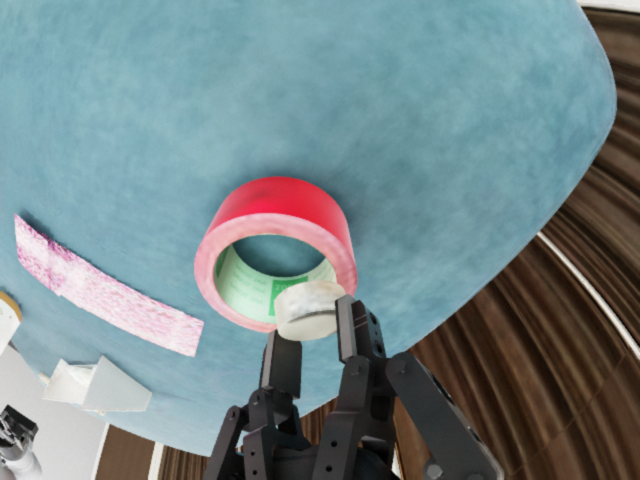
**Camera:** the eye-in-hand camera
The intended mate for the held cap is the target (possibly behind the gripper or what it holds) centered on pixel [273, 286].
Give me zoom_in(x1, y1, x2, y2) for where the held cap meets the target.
zoom_in(140, 90, 470, 420)
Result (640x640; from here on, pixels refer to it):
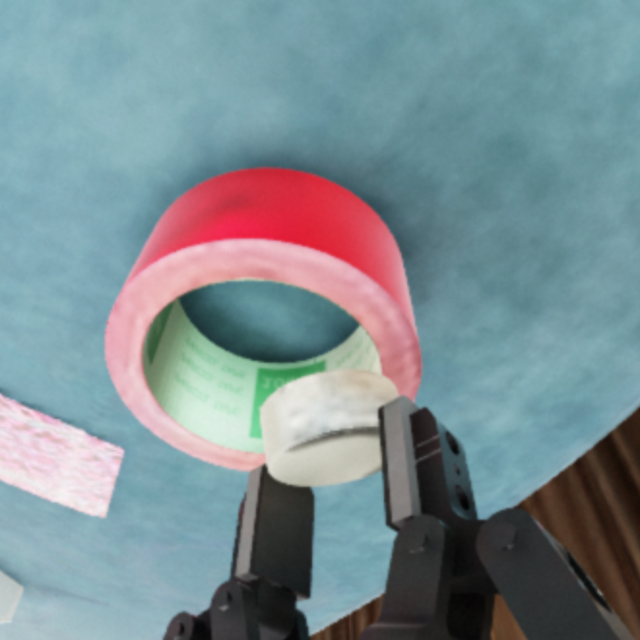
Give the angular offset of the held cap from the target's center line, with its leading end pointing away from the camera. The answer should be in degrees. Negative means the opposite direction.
-14
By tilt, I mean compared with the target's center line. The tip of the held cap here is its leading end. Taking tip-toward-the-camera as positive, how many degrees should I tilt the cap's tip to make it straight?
-14 degrees
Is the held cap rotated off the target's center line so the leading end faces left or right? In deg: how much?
left, 12°
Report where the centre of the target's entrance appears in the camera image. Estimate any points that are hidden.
[259, 380]
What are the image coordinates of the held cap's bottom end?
[328, 404]
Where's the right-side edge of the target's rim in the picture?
[381, 388]
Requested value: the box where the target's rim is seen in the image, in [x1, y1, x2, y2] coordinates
[140, 279, 382, 455]
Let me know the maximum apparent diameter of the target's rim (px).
243 px
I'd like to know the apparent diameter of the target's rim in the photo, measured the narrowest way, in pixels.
173 px
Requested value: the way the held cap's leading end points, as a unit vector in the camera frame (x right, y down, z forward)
[-0.20, -0.76, 0.62]
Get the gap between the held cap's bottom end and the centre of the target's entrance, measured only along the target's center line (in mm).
10.1 mm
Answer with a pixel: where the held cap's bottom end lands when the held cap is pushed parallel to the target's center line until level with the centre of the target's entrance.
[328, 380]
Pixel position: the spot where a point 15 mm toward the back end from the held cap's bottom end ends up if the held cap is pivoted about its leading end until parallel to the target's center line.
[328, 444]
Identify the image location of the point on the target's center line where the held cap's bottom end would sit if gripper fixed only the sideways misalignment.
[256, 405]
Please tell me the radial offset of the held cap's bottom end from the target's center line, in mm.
21.2 mm
